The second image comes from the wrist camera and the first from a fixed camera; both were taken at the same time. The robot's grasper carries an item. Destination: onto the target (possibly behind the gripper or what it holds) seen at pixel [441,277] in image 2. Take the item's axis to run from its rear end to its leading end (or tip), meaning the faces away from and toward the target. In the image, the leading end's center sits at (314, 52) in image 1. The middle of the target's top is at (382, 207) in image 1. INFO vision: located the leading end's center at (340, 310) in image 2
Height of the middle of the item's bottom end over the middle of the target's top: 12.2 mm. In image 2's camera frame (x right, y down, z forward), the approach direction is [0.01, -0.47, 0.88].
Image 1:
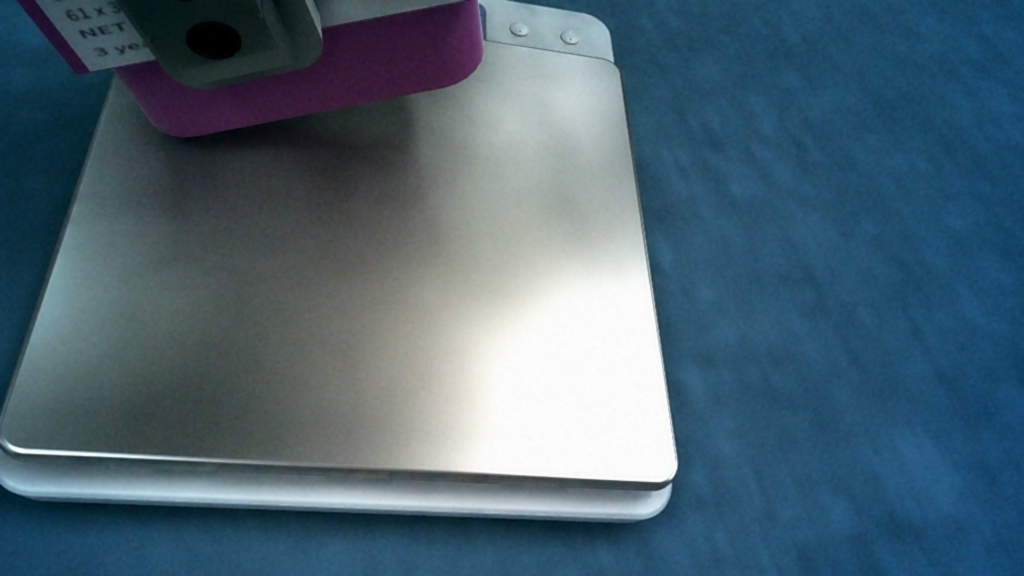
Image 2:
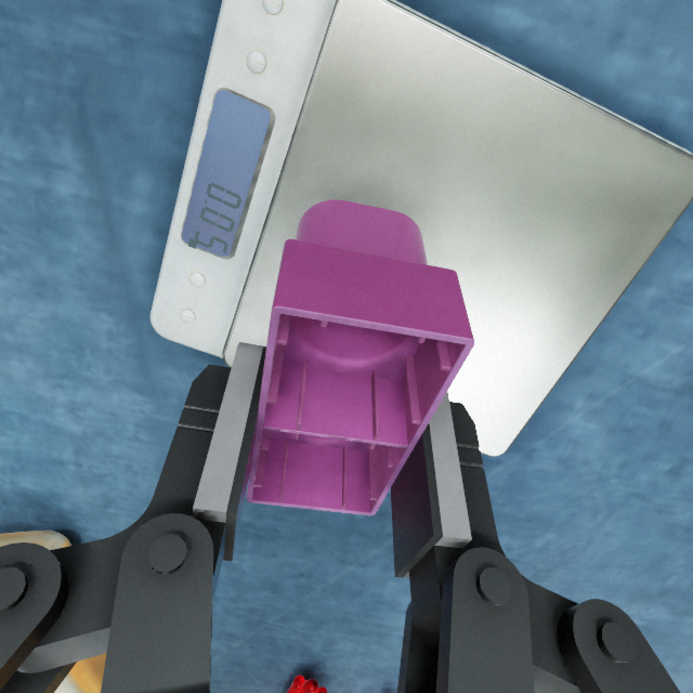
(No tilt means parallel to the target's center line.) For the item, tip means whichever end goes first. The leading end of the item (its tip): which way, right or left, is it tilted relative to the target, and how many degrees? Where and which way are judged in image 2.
Right, 4°
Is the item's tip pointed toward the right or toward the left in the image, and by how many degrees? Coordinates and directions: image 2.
Toward the right, 4°
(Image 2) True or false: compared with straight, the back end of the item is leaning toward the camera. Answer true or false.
false
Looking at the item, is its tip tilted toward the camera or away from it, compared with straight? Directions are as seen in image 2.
toward
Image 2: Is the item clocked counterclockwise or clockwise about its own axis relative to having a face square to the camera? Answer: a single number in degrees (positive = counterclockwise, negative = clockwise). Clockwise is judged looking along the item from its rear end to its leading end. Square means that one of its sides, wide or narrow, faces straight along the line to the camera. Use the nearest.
-10
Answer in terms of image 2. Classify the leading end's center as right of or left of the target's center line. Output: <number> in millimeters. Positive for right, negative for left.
-27.2
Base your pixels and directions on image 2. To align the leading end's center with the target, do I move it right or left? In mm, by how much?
Right, 27.2 mm
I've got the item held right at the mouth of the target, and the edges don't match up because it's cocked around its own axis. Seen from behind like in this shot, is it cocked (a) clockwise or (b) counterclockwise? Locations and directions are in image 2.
b
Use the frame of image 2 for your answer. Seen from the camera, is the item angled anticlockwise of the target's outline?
Yes
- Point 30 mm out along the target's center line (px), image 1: (399, 82)
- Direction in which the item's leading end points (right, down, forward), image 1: [0.06, 0.44, 0.90]
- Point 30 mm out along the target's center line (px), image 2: (465, 325)
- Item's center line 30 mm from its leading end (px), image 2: (337, 406)
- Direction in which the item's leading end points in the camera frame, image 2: [0.01, -0.71, 0.70]
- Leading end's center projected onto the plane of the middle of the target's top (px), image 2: (341, 292)
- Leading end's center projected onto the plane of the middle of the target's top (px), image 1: (313, 101)
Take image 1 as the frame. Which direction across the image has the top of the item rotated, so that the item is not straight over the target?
Left
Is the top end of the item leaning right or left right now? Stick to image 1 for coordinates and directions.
Left
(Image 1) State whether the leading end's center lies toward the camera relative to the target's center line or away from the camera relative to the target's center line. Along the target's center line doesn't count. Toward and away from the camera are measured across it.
Away
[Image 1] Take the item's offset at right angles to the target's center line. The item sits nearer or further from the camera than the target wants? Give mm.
Further, 23.6 mm.
